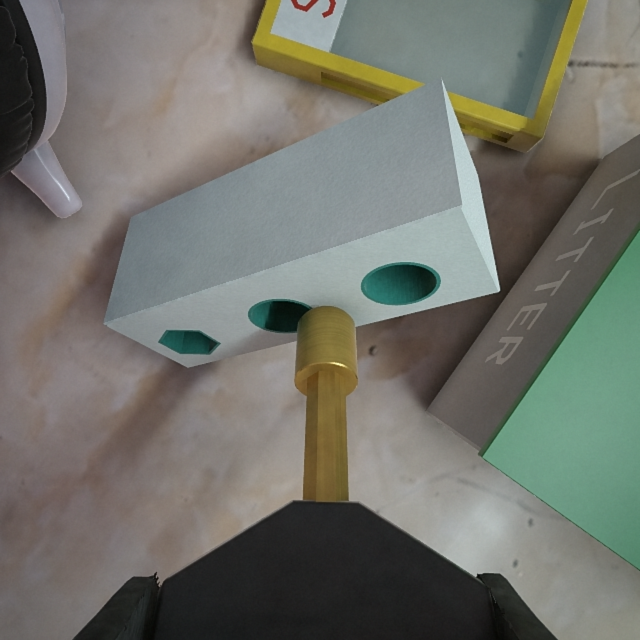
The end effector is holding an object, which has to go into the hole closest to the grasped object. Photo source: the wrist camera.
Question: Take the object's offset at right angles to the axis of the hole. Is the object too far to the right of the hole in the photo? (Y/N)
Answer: Y
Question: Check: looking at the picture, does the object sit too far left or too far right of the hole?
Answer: Too far right
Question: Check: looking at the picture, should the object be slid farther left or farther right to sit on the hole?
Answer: Farther left
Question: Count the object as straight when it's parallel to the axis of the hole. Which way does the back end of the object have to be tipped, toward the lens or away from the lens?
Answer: Away from the lens
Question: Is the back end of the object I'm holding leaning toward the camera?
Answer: Yes.
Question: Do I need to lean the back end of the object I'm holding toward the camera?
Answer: No.
